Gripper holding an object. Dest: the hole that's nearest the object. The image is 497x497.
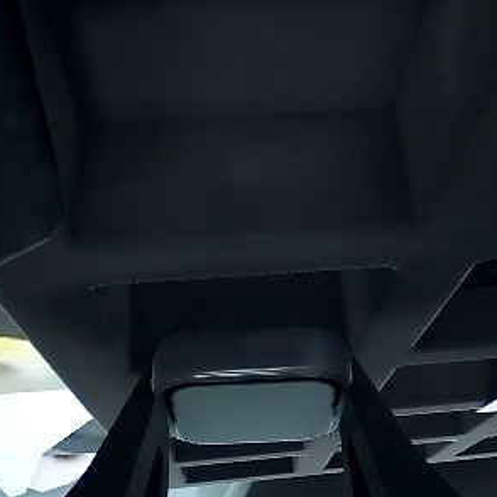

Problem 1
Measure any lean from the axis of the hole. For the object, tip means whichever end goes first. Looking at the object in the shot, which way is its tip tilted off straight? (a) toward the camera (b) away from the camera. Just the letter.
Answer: b
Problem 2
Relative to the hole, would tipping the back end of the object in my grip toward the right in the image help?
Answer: Yes
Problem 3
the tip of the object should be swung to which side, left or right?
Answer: left
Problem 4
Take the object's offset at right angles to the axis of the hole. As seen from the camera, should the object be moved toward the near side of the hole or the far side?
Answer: far
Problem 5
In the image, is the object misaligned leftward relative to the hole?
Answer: No
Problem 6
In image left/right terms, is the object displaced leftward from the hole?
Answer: No
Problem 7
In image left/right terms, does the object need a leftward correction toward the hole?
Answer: Yes
